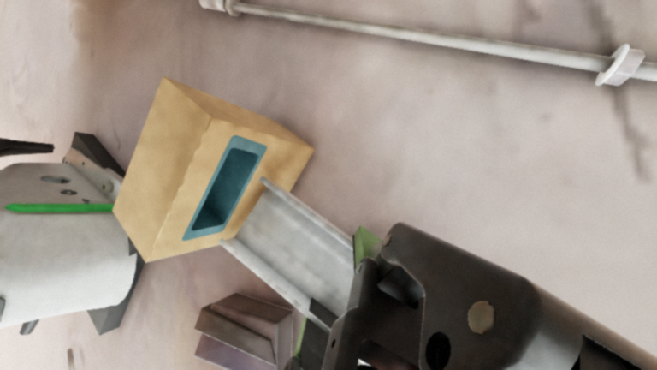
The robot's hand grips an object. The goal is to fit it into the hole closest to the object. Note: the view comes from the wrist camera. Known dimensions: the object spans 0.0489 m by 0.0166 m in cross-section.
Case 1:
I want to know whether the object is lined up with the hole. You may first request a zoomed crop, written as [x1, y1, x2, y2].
[160, 80, 440, 360]
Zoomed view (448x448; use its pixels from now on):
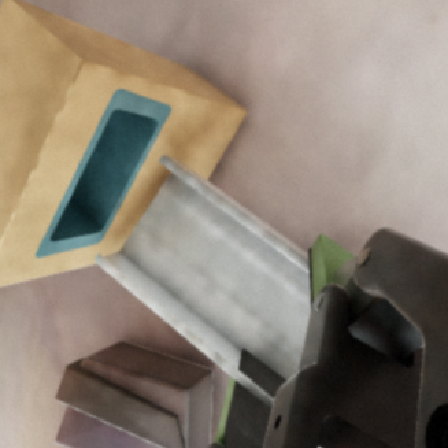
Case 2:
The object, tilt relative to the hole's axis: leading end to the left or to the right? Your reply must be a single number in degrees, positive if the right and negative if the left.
-7
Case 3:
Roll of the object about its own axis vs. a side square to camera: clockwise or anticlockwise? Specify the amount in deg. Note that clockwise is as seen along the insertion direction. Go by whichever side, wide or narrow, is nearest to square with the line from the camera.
20 degrees anticlockwise
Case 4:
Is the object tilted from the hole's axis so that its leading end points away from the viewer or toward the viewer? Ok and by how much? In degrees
10 degrees toward
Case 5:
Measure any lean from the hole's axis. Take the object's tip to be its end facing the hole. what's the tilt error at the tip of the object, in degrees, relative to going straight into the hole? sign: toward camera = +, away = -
+10°
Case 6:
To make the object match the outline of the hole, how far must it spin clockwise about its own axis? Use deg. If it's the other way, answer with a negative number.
-10
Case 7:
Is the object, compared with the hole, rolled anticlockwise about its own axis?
No
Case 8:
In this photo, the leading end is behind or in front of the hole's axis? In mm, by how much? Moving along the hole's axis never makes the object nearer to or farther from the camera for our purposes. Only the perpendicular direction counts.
20 mm behind
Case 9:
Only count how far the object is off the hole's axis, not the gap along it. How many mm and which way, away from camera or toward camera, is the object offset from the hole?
20 mm away from the camera.
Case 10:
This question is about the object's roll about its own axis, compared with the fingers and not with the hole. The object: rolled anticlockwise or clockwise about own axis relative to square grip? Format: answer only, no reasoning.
Clockwise
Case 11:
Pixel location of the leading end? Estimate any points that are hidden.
(139, 207)
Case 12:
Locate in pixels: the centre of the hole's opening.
(106, 178)
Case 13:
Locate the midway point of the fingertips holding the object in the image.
(301, 310)
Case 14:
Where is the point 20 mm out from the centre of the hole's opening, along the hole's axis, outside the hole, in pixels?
(141, 213)
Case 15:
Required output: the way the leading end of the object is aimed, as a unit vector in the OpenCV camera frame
[-0.81, -0.56, 0.18]
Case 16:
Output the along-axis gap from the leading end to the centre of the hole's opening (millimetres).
5
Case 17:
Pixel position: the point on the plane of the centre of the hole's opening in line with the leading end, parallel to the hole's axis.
(131, 199)
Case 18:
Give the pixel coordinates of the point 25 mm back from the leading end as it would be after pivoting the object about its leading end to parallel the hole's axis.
(180, 248)
